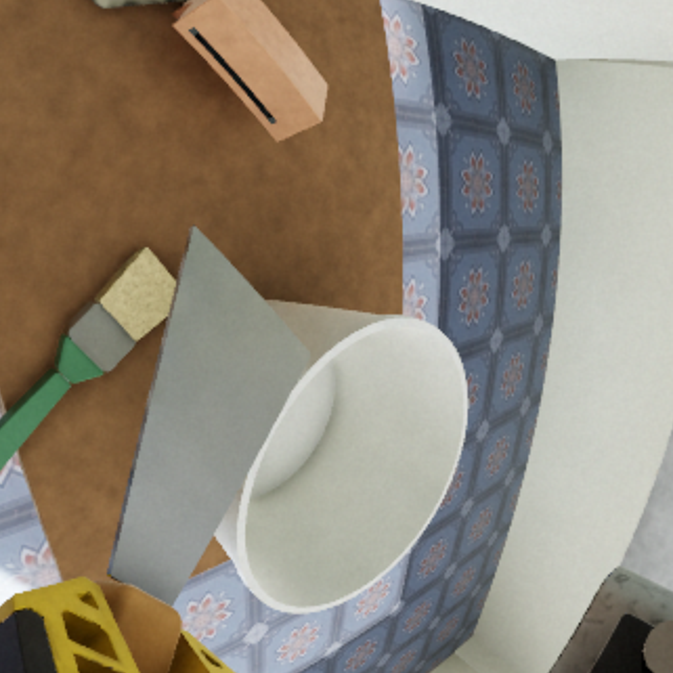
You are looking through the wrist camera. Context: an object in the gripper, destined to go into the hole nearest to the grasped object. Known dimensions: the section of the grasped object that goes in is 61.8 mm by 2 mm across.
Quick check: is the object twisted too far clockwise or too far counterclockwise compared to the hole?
counterclockwise

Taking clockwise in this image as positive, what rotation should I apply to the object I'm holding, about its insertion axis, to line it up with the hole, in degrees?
+4.3°

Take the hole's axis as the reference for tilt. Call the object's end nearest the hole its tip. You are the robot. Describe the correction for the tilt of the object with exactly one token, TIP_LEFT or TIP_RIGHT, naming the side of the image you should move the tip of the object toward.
TIP_LEFT

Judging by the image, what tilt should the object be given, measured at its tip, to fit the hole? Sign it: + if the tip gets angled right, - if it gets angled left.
-4.9°

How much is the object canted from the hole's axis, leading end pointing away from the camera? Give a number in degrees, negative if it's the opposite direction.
3.2

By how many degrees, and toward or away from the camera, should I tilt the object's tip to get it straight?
3.2 degrees, toward the camera.

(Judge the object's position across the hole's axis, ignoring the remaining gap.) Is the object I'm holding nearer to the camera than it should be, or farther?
It's nearer than it should be.

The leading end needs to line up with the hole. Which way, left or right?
left

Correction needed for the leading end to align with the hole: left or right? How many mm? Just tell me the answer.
left, 36.6 mm

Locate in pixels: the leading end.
(256, 293)

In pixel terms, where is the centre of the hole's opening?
(234, 76)

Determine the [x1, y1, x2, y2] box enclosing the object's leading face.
[190, 224, 311, 354]

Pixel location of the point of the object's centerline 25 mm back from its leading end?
(235, 350)

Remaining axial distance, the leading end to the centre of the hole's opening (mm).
Unclear at this size: about 136 to 167 mm. A closer look would settle it.

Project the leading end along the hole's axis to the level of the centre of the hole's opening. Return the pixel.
(306, 83)

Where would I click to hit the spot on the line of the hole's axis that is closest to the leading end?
(143, 277)
